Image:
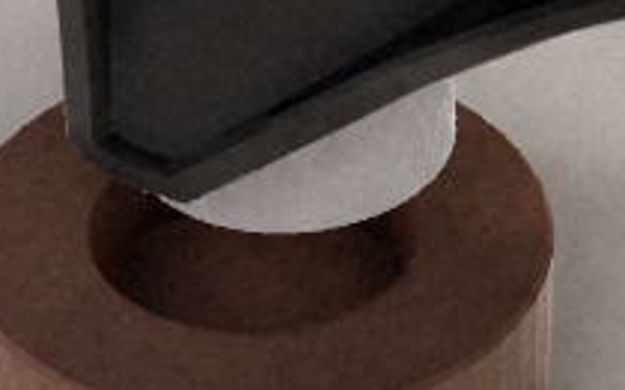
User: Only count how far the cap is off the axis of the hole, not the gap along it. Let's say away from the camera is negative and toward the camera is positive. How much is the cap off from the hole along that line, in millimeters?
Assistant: -2.5 mm
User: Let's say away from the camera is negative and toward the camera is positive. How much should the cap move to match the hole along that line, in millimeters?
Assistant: +2.5 mm
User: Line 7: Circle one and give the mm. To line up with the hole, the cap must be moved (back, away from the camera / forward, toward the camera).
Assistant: Forward, toward the camera, 2.5 mm
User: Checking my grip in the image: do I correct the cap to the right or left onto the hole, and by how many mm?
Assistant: Left, 3.9 mm
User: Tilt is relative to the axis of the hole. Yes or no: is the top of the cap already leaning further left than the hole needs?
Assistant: yes
